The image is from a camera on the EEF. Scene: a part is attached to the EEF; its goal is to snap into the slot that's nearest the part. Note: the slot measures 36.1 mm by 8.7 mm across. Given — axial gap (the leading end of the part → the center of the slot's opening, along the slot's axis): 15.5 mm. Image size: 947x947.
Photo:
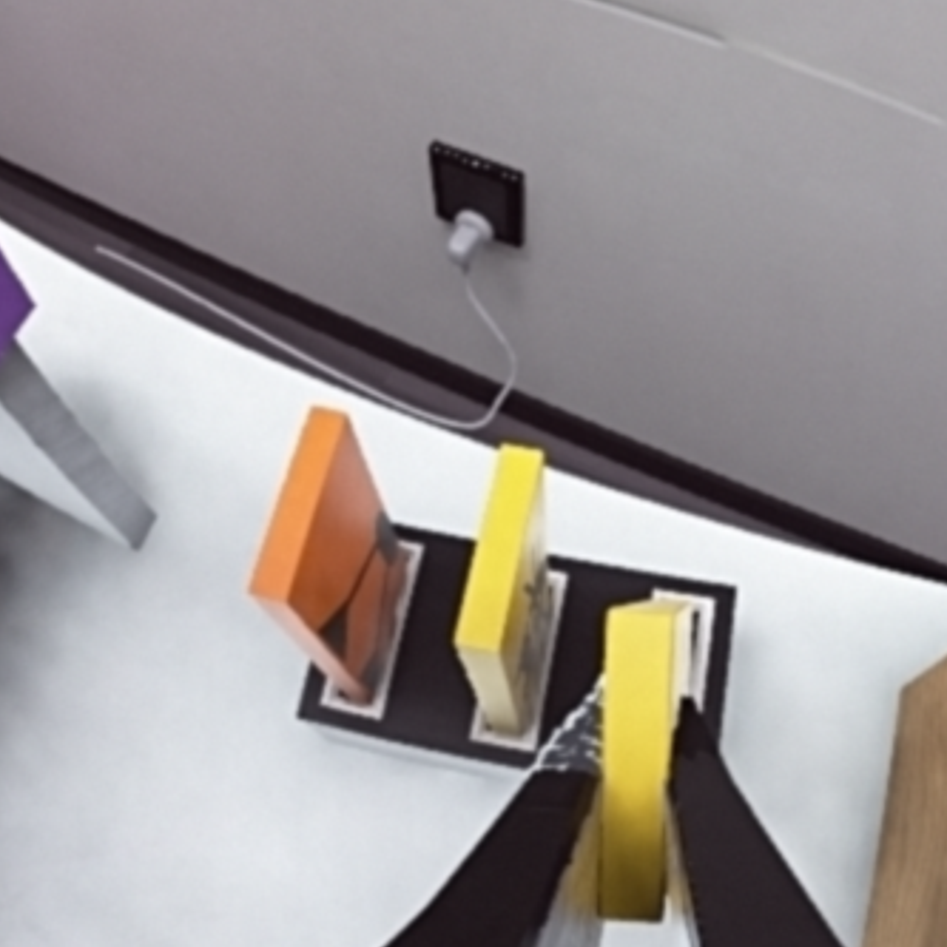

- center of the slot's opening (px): (672, 681)
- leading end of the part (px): (671, 682)
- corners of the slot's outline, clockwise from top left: (660, 598), (706, 605), (686, 768), (637, 760)
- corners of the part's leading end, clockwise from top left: (658, 598), (692, 600), (685, 764), (651, 762)
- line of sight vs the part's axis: 6 degrees
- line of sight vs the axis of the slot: 15 degrees
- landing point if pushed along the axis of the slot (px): (664, 698)
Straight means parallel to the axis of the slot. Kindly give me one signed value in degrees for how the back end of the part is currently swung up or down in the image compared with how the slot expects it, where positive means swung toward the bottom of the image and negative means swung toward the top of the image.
+20°
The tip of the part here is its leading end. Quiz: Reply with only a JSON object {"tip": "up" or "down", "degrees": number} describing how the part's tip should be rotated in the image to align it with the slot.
{"tip": "down", "degrees": 20}
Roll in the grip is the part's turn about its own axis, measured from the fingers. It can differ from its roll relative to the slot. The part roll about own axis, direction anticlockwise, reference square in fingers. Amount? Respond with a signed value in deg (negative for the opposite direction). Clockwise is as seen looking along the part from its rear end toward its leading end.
-2
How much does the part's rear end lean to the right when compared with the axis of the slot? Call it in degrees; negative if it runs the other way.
-8
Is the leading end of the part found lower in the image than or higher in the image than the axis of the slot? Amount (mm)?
4.0 mm lower
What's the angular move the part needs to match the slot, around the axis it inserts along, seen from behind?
5 degrees clockwise
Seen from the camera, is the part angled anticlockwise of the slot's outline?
Yes
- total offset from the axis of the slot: 4.3 mm
